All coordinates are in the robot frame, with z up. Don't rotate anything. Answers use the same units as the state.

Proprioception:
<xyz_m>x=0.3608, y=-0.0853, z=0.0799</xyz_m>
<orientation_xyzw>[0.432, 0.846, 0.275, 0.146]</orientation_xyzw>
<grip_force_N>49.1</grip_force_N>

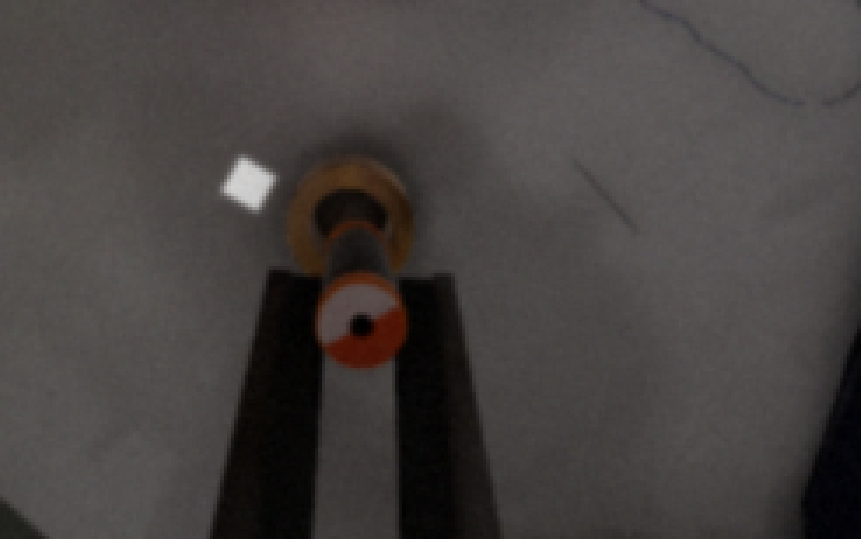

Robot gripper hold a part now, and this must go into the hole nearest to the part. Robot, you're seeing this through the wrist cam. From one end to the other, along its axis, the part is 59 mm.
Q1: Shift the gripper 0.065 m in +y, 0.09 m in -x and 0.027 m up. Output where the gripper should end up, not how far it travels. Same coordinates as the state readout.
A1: x=0.2708, y=-0.0203, z=0.1069
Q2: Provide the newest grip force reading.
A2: 49.1 N
